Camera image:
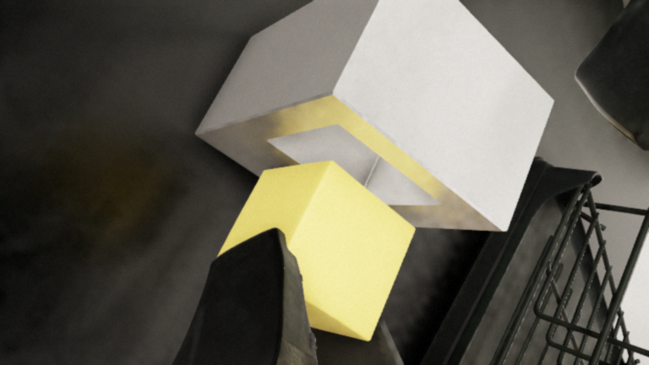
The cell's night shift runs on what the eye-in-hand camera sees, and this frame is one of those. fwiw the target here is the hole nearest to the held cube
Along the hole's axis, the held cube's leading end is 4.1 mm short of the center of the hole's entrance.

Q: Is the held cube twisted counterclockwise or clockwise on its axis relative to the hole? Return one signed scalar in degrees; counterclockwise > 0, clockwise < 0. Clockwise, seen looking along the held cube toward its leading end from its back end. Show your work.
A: Across its leading end, its midline runs from [295, 163] to [377, 227]
Matched to the hole, that would run from [293, 163] to [378, 227]
So it's rolled about 3° clockwise
Answer: -3
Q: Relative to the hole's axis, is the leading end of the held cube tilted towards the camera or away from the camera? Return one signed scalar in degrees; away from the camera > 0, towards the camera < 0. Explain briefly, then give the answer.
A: If it were straight, the held cube would be seen about 73° from end-on
It's seen about 70° from end-on
Its back end leans 73 - 70 = 3° towards the camera, so its leading end points away from the camera
Answer: +3
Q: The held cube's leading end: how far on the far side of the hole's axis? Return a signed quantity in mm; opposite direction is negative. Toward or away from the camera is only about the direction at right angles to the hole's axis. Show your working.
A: Leading end at [338, 197], hole at [350, 170]
Gap along the axis ≈ 4.1 mm
Pushed straight in, it lands at [343, 185]
Its miss has a component of 15.6 px away from the camera
Scale that way ≈ 1.15 px/mm
Offset = 15.6 / 1.15 = 13.6 mm
Answer: +13.6
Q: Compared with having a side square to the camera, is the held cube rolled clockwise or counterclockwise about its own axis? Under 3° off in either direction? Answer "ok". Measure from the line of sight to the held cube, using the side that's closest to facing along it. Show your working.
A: Across its leading end, its midline runs from [295, 163] to [377, 227]
Square to the camera, that would run from [284, 171] to [392, 223]
So it's rolled about 33° clockwise
Answer: Clockwise
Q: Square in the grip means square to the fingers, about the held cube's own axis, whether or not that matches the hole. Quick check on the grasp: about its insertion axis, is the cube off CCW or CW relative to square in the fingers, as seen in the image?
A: CCW
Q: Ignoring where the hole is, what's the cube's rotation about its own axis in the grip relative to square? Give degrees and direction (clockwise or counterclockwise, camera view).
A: 10° counterclockwise
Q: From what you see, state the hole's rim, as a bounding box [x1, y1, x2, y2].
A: [264, 123, 443, 205]
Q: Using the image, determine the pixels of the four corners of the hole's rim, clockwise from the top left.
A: [264, 139], [338, 123], [443, 205], [358, 205]
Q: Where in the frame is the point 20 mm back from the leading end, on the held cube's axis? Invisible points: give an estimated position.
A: [308, 258]
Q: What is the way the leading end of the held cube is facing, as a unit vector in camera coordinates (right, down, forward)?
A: [0.41, -0.84, 0.36]
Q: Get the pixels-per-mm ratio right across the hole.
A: 3.7
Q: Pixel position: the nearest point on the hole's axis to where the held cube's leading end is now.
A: [343, 183]
